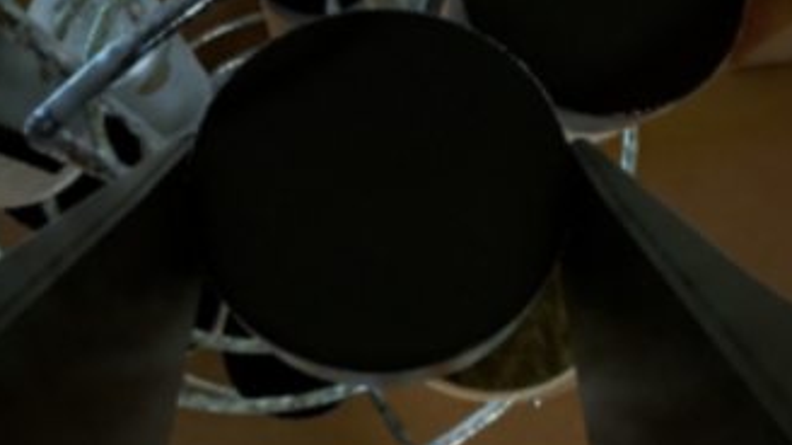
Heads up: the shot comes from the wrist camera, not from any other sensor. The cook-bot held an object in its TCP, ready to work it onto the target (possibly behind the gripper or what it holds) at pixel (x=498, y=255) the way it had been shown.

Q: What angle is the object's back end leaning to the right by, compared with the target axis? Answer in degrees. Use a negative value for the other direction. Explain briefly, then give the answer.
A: Leading end at (382, 206)
10 mm back along its center line: (380, 178)
If it were straight, that would be at (386, 197)
The difference has a component of 6.6 px to the left
At about 8.53 px/mm, that's 6.6 / 8.53 = 0.8 mm
Its back end leans asin(0.8 / 10) = 5° that way, so its leading end points to the right
Answer: -5

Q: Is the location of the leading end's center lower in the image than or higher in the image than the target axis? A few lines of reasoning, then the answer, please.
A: Leading end at (382, 206), target at (498, 255)
Gap along the axis ≈ 16.1 mm
Pushed straight on, it lands at (377, 218)
Its miss has a component of 36.8 px toward the top of the picture
Scale that way ≈ 6.71 px/mm
Offset = 36.8 / 6.71 = 5.5 mm
Answer: higher

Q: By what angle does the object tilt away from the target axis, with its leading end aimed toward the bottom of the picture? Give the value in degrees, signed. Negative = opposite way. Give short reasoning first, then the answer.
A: Leading end at (382, 206)
10 mm back along its center line: (380, 178)
If it were straight, that would be at (386, 197)
The difference has a component of 19.6 px toward the top of the picture
At about 8.49 px/mm, that's 19.6 / 8.49 = 2.3 mm
Its back end leans asin(2.3 / 10) = 13° that way, so its leading end points toward the bottom of the picture
Answer: 13

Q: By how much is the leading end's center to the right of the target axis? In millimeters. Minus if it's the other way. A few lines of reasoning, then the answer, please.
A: Leading end at (382, 206), target at (498, 255)
Gap along the axis ≈ 16.1 mm
Pushed straight on, it lands at (377, 218)
Its miss has a component of 120.5 px to the left
Scale that way ≈ 6.62 px/mm
Offset = 120.5 / 6.62 = 18.2 mm
Answer: -18.2
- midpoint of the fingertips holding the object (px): (371, 160)
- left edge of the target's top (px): (367, 255)
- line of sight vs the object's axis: 19°
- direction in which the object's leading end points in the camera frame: [0.00, 0.41, 0.91]
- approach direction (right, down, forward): [-0.08, 0.19, 0.98]
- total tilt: 14°
